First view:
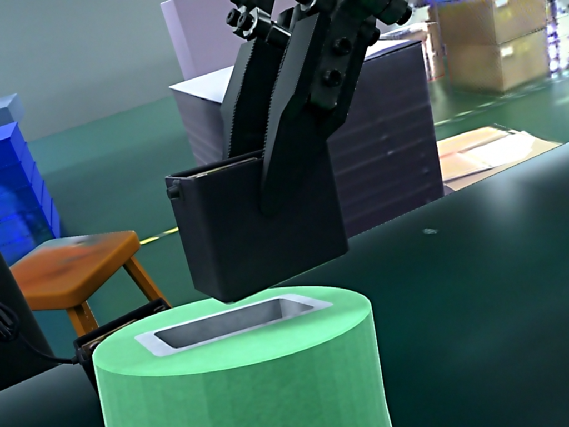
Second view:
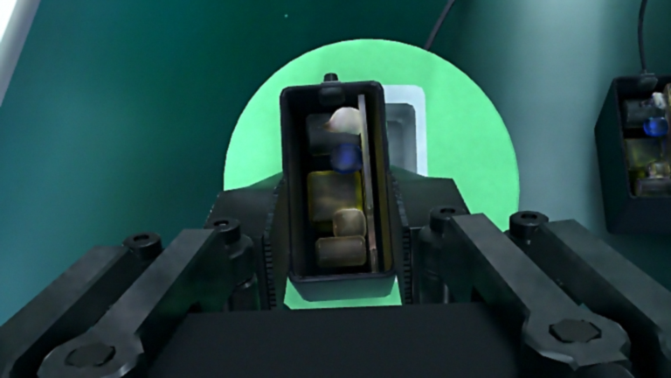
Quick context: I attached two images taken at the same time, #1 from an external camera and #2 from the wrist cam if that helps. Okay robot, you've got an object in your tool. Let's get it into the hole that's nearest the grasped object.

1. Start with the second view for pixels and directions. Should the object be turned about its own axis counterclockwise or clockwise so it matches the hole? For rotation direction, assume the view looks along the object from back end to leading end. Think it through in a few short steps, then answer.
Across its leading end, its midline runs from (297, 218) to (386, 212)
Matched to the hole, that would run from (297, 216) to (386, 214)
So it's rolled about 3° counterclockwise
Answer: clockwise
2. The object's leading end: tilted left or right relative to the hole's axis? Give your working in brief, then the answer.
Leading end at (341, 215)
30 mm back along its center line: (338, 188)
If it were straight, that would be at (351, 203)
The difference has a component of 12.7 px left
At about 3.94 px/mm, that's 12.7 / 3.94 = 3.2 mm
Its back end leans asin(3.2 / 30) = 6° that way, so its leading end points right
Answer: right
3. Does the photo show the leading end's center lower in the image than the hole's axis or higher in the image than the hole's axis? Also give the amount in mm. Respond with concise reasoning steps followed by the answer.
Leading end at (341, 215), hole at (373, 181)
Gap along the axis ≈ 15.4 mm
Pushed straight in, it lands at (338, 220)
Its miss has a component of 39.4 px down in the image
Scale that way ≈ 3.12 px/mm
Offset = 39.4 / 3.12 = 12.6 mm
Answer: 12.6 mm lower
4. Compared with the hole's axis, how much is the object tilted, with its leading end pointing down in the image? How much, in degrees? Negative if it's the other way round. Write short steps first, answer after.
Leading end at (341, 215)
30 mm back along its center line: (338, 188)
If it were straight, that would be at (351, 203)
The difference has a component of 14.9 px up in the image
At about 3.93 px/mm, that's 14.9 / 3.93 = 3.8 mm
Its back end leans asin(3.8 / 30) = 7° that way, so its leading end points down in the image
Answer: +7
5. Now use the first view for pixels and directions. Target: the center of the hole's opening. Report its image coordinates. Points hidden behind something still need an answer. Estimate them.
(234, 320)
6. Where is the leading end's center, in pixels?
(273, 272)
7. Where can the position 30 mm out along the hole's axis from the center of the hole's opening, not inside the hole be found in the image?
(220, 236)
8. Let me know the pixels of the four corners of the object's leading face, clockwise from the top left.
(193, 291), (310, 243), (353, 253), (226, 308)
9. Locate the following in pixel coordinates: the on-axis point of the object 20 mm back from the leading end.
(260, 216)
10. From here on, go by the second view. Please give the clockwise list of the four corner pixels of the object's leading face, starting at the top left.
(293, 139), (379, 133), (393, 297), (301, 303)
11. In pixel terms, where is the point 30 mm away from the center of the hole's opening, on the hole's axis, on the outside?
(387, 165)
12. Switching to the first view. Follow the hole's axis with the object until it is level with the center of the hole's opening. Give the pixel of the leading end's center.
(280, 316)
